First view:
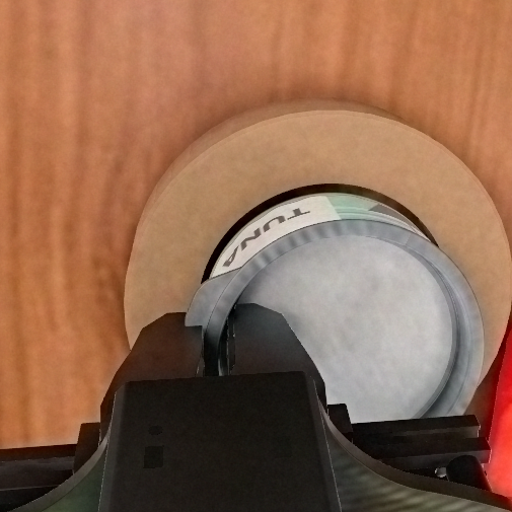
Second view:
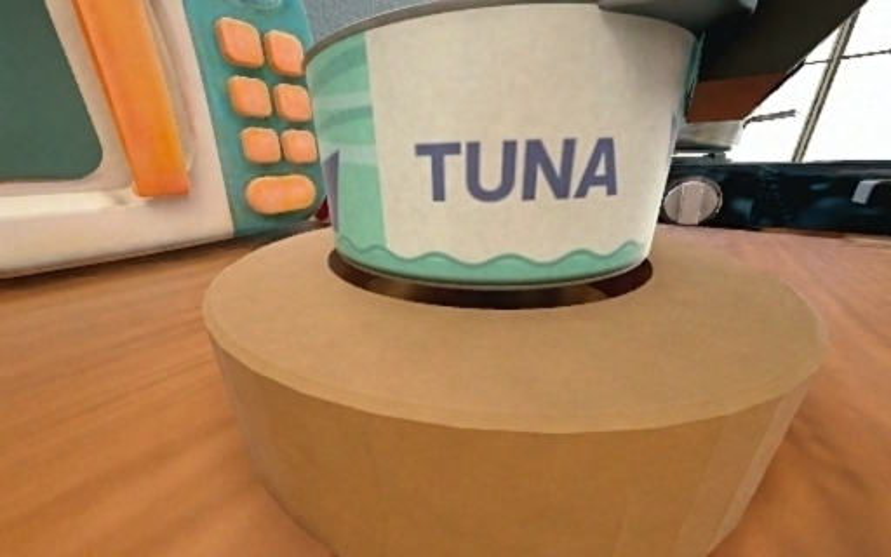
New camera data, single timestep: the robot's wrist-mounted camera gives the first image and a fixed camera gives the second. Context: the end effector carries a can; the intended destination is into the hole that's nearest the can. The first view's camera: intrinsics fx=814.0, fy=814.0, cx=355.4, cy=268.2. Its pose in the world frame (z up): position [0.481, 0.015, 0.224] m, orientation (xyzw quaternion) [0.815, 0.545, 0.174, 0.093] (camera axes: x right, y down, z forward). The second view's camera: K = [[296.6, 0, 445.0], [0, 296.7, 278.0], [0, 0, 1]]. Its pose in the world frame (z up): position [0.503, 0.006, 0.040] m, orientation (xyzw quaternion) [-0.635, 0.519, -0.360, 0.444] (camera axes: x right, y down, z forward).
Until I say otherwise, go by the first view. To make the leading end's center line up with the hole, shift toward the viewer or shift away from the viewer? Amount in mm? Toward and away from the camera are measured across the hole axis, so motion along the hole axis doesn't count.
away, 0.1 mm
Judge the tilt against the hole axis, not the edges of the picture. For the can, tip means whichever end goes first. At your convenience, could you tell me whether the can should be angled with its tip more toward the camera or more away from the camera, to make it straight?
Toward
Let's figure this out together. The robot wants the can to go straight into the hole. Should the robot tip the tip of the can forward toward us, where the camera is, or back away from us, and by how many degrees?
Forward toward us, 2 degrees.
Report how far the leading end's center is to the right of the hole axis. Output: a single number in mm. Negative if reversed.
-0.4
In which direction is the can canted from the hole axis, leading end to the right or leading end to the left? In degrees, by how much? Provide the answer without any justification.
left, 1 deg
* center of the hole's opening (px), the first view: (326, 307)
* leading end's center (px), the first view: (326, 311)
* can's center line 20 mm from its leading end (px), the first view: (339, 339)
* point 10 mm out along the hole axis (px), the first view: (332, 322)
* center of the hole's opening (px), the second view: (481, 245)
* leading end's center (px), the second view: (483, 235)
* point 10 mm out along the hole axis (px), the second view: (482, 202)
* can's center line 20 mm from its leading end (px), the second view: (484, 142)
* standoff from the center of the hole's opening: 2.4 mm
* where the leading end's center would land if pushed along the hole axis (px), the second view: (482, 245)
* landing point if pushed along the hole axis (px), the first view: (325, 307)
